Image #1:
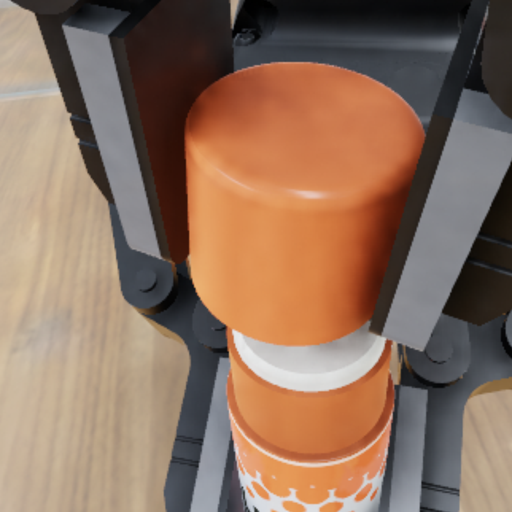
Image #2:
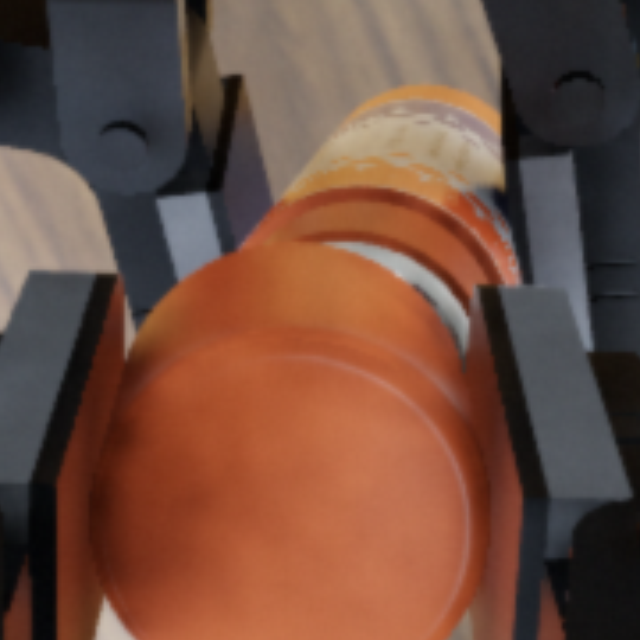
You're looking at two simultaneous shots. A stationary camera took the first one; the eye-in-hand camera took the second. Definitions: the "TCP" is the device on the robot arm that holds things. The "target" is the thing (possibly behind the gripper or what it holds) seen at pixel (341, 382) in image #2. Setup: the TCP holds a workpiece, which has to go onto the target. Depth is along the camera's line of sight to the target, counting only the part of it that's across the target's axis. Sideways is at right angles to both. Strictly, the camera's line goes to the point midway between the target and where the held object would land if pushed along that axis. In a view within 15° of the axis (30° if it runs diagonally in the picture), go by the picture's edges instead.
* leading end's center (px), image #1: (288, 264)
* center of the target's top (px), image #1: (307, 314)
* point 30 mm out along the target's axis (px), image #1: (303, 140)
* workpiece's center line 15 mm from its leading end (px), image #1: (298, 182)
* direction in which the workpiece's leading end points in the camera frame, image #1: [-0.03, 0.73, 0.68]
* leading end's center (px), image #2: (293, 411)
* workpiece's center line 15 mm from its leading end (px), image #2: (292, 479)
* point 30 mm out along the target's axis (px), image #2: (288, 495)
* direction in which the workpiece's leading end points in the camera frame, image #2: [-0.03, -0.19, 0.98]
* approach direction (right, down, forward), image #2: [0.10, -0.14, 0.99]
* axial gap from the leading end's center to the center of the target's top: 9 mm
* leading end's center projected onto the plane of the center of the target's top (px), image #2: (310, 380)
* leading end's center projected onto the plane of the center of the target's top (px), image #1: (290, 310)

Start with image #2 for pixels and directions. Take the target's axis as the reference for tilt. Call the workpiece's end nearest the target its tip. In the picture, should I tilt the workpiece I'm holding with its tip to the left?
No

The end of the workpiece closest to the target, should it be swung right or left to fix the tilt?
It should be swung right.

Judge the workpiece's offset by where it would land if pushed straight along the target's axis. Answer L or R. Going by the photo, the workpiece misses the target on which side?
L

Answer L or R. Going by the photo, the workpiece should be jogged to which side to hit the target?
R

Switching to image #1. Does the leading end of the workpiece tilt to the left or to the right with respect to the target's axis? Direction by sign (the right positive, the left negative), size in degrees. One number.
-6

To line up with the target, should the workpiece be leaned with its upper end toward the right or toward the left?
Its upper end should be leaned toward the left.
